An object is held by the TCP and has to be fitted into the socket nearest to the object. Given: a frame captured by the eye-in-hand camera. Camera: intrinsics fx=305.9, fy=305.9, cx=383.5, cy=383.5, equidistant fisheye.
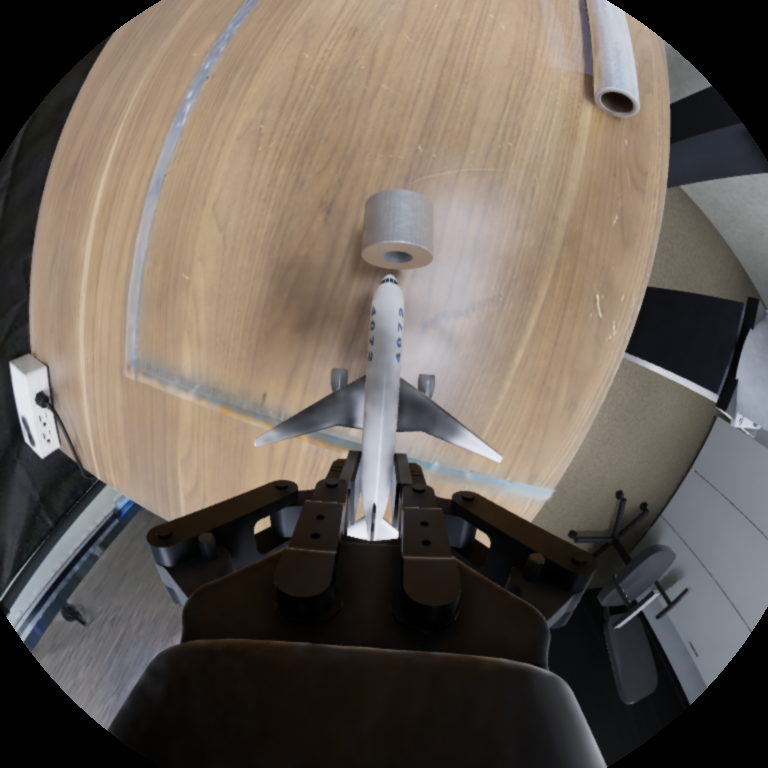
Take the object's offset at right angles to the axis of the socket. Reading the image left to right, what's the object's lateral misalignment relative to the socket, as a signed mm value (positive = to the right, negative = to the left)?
-3.2 mm

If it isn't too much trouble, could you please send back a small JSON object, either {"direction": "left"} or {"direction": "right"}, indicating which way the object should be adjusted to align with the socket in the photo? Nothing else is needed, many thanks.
{"direction": "right"}
